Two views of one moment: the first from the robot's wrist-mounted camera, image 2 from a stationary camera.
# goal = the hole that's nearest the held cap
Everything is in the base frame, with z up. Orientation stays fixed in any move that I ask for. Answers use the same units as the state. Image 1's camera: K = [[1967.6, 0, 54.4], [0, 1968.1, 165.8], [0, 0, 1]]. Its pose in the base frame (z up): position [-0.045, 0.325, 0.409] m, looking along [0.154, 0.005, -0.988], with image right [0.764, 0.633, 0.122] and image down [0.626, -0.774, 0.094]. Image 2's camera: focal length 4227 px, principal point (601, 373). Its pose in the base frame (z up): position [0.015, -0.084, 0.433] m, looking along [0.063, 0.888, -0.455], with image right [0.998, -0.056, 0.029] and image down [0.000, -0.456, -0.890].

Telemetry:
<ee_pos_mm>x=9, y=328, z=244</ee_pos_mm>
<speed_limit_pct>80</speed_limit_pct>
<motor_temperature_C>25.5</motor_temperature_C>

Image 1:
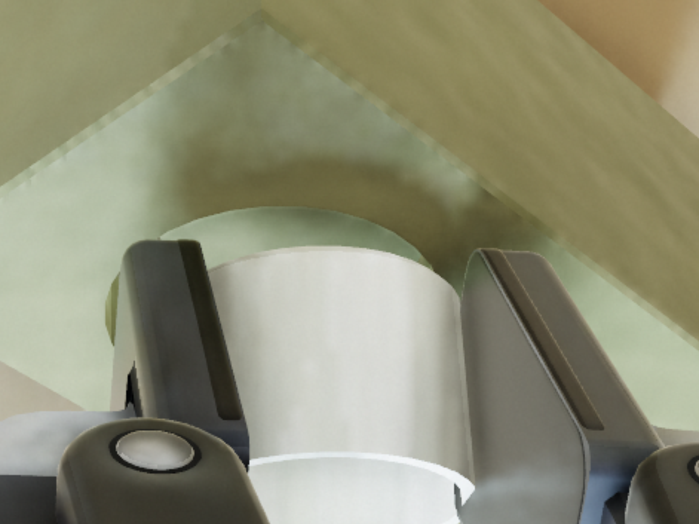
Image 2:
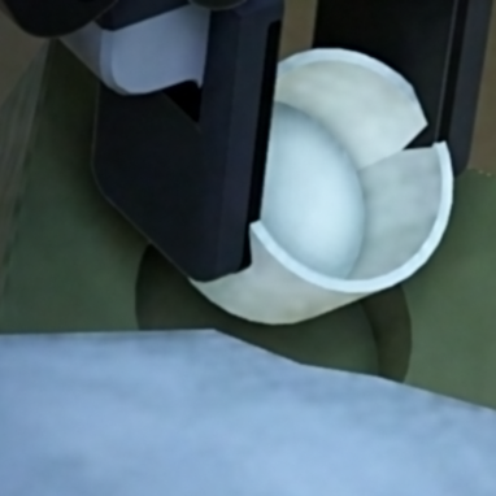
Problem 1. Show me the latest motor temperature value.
25.5 C
